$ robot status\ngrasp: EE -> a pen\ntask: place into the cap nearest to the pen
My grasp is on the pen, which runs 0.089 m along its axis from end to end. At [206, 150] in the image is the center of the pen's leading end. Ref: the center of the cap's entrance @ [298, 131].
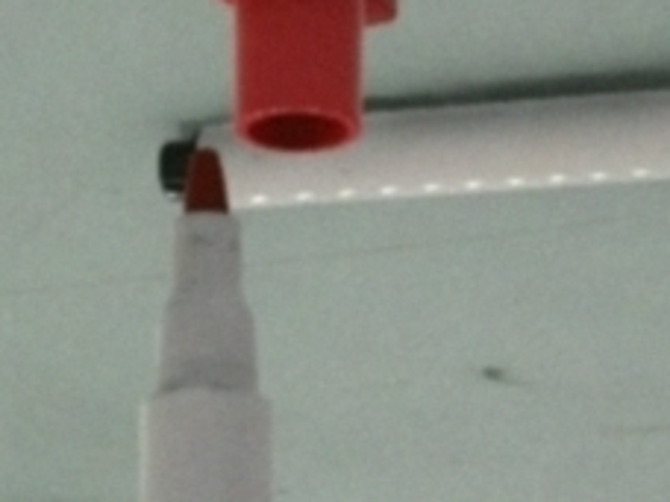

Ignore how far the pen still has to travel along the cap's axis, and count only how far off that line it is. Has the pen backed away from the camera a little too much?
No
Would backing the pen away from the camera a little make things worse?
No
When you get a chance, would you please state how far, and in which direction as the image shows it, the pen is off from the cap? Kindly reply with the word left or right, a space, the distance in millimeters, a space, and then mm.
left 7 mm
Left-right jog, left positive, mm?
-7 mm
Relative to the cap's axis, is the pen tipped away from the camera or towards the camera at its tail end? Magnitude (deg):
Towards, 1°
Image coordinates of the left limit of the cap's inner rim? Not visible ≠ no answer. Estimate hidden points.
[246, 130]
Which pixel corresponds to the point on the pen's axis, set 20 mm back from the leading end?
[207, 431]
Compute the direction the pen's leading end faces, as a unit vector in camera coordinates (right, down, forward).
[-0.01, -0.99, 0.14]
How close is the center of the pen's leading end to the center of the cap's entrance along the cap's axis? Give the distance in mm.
4 mm
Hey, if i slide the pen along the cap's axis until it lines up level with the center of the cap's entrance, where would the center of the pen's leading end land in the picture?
[206, 99]
